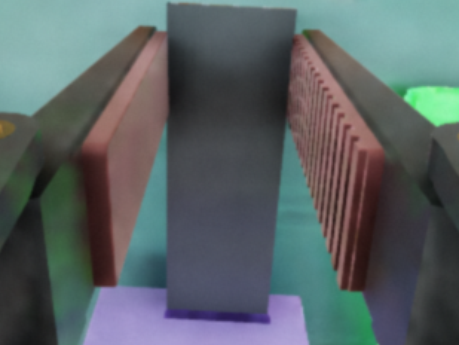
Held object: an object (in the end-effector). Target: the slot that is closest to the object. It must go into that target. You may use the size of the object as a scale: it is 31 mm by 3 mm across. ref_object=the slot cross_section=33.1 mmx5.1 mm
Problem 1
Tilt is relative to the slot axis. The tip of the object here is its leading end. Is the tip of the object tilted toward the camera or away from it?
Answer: toward

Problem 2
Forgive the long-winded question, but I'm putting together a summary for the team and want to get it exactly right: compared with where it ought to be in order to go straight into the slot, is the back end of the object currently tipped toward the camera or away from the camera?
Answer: Away
